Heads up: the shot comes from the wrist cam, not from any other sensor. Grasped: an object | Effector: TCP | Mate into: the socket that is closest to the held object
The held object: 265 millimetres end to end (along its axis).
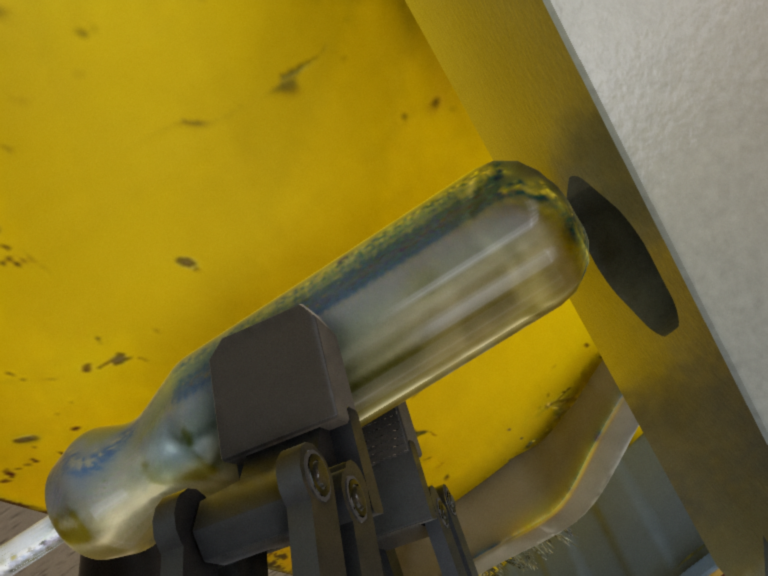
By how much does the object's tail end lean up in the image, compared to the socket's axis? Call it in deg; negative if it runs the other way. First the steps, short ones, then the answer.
Leading end at [563, 209]
50 mm back along its center line: [322, 361]
If it were straight, that would be at [317, 353]
The difference has a component of 9.5 px down in the image
At about 5.55 px/mm, that's 9.5 / 5.55 = 1.7 mm
Its tail end leans asin(1.7 / 50) = 2° that way, so its leading end points up in the image
Answer: -2
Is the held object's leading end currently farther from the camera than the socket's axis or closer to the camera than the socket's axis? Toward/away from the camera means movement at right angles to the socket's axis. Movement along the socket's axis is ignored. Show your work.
Leading end at [563, 209], socket at [616, 257]
Gap along the axis ≈ 1.5 mm
Pushed straight in, it lands at [571, 204]
Its miss has a component of 10.7 px farther from the camera
Scale that way ≈ 1.6 px/mm
Offset = 10.7 / 1.6 = 6.7 mm
Answer: Farther
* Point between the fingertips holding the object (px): [316, 351]
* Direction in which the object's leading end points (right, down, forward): [0.84, -0.54, -0.09]
